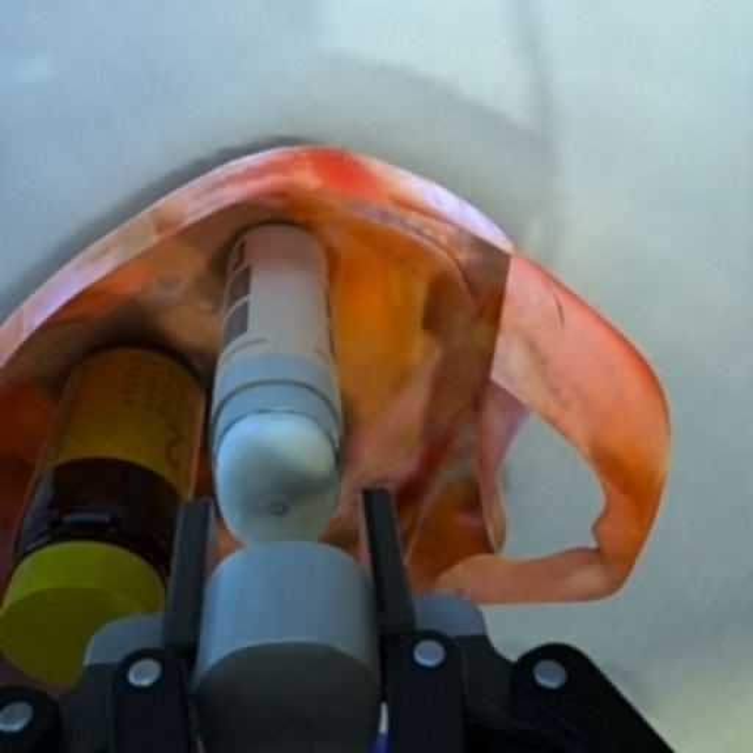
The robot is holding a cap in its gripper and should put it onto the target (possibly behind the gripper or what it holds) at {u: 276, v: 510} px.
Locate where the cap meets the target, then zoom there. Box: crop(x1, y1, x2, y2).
crop(70, 363, 460, 753)
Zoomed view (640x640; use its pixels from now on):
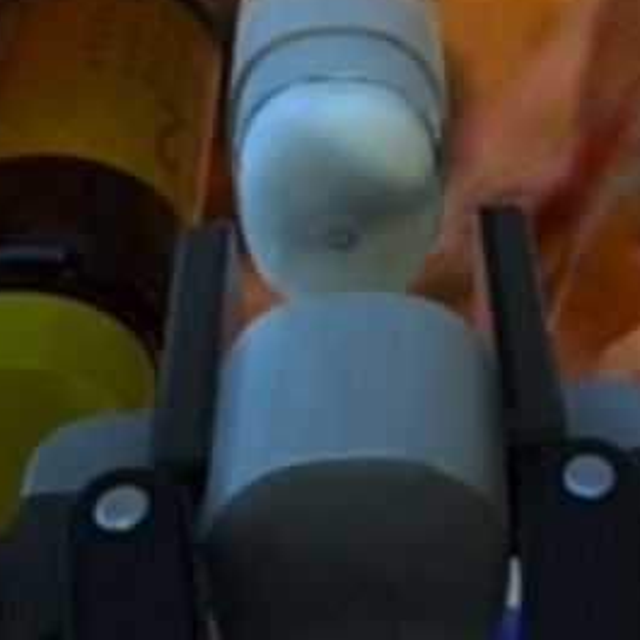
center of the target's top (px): (338, 242)
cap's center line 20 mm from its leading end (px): (359, 584)
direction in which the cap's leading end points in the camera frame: [-0.07, -0.58, 0.81]
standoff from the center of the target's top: 32 mm
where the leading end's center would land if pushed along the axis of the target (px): (360, 232)
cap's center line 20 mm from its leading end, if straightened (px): (361, 582)
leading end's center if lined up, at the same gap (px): (335, 436)
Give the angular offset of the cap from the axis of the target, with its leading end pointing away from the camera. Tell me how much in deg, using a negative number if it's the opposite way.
-1
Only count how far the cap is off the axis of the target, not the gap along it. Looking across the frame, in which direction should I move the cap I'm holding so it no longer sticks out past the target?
To the left.
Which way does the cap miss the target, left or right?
right
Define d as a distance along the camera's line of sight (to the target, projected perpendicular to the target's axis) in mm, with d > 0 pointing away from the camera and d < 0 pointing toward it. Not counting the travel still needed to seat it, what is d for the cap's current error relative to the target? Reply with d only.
-2
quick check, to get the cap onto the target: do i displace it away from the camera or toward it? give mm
away from the camera, 2 mm
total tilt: 1°
